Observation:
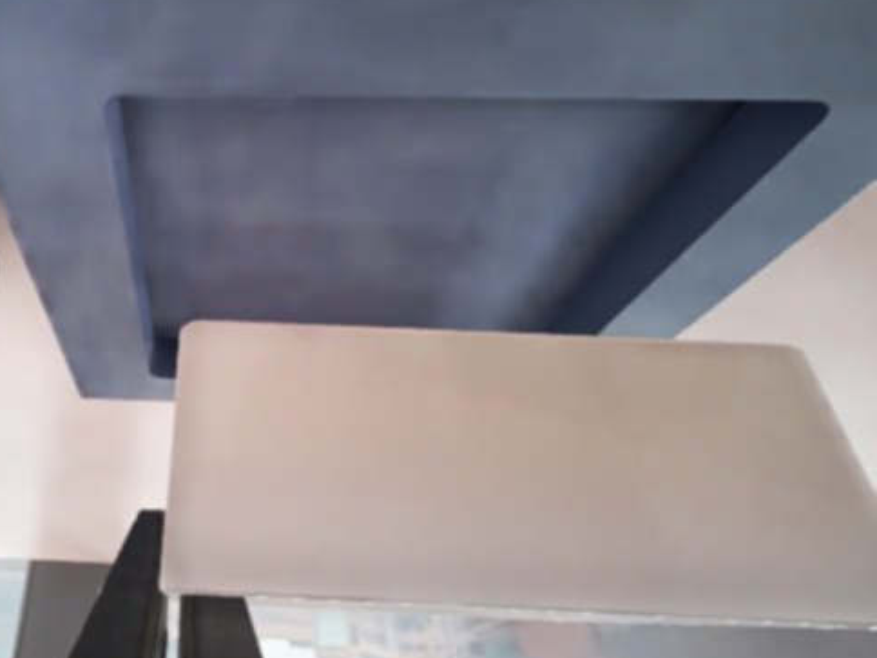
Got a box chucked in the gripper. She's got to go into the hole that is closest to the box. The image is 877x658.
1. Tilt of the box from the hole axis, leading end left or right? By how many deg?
Right, 1°
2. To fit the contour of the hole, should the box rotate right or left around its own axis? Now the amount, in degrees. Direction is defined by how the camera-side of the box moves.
Left, 2°
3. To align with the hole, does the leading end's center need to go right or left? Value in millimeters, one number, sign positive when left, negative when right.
0.3
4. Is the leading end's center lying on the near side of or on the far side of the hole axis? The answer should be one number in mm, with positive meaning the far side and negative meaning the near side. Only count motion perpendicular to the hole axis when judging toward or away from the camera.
23.6
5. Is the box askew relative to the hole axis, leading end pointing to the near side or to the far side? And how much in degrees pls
Near side, 6°
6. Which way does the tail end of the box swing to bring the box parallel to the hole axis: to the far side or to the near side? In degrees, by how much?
Near side, 6°
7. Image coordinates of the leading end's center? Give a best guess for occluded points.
(402, 411)
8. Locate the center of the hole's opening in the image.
(382, 285)
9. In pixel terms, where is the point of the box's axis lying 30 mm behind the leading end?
(424, 591)
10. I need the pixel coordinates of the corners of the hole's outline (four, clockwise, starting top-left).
(100, 93), (843, 100), (538, 391), (150, 377)
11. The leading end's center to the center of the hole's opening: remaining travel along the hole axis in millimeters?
14.0 mm
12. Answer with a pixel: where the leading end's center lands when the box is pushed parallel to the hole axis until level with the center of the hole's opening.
(392, 344)
